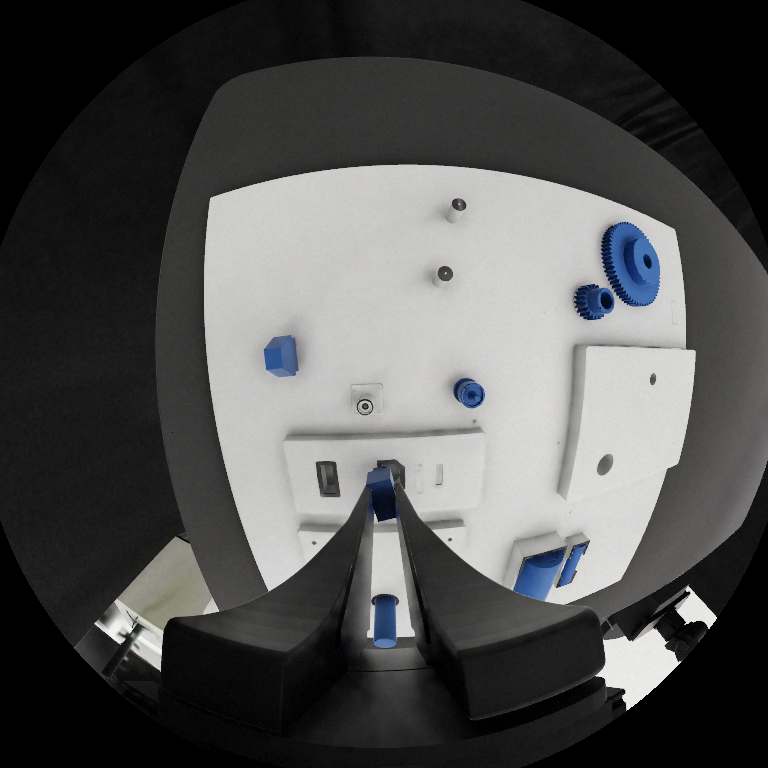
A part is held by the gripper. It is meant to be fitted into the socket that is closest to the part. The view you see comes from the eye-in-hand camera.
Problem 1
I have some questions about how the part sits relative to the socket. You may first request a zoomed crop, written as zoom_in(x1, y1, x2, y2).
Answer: zoom_in(340, 440, 440, 540)
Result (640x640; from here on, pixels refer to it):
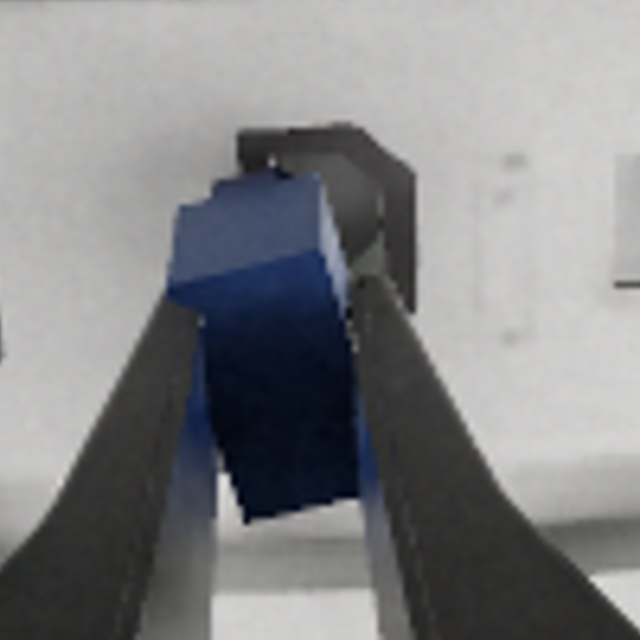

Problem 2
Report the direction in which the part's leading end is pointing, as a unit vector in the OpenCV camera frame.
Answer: [-0.01, -0.05, 1.00]

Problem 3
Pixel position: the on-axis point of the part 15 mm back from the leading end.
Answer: (281, 325)

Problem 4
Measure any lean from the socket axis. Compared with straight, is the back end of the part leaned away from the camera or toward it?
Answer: Toward the camera

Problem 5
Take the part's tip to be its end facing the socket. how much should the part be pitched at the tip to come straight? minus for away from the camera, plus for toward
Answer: +7°

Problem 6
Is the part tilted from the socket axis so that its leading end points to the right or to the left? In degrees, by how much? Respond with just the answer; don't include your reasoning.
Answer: 1 degree left

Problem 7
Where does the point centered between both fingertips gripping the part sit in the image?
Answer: (269, 304)

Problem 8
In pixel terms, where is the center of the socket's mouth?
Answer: (329, 246)

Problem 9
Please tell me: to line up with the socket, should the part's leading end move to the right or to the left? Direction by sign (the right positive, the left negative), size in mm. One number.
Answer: 4.3

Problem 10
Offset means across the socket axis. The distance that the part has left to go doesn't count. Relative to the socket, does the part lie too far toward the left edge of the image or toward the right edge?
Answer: It lies too far toward the left edge.

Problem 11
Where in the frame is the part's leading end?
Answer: (280, 255)

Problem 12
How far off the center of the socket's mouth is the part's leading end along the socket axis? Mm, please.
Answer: 2.0 mm

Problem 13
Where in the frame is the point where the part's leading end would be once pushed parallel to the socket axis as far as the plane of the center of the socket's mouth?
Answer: (281, 245)
